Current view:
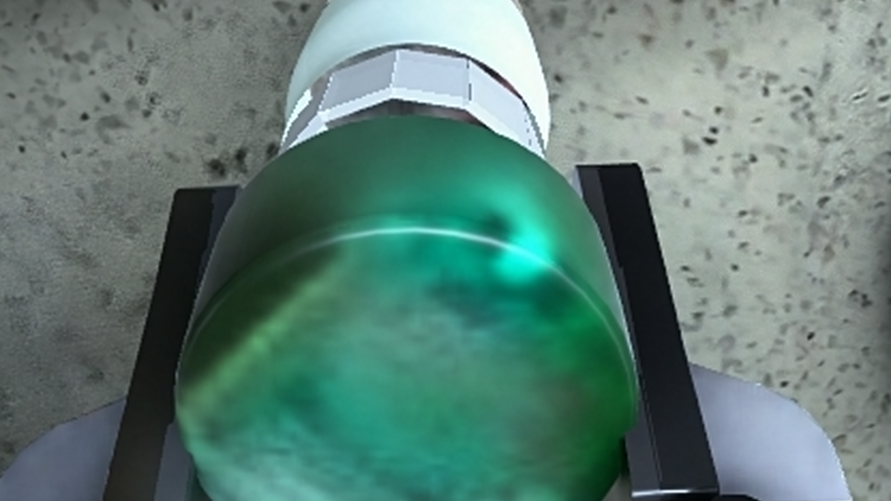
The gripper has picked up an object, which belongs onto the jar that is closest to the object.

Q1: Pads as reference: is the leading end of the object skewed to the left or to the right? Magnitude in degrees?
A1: right, 0.4°
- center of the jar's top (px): x=408, y=225
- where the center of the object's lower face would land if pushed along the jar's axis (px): x=418, y=210
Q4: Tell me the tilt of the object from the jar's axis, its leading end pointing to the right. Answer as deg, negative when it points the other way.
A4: -2.1
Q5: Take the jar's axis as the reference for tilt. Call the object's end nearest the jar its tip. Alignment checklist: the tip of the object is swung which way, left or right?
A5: left
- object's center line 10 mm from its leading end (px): x=409, y=361
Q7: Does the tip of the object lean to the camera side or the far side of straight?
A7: It leans to the camera side, by 6.2°.
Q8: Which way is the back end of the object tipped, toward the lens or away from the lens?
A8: Away from the lens
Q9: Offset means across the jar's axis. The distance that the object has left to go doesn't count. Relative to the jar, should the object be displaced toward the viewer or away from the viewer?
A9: Away from the viewer
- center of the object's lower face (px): x=411, y=291
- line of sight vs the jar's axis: 29.1°
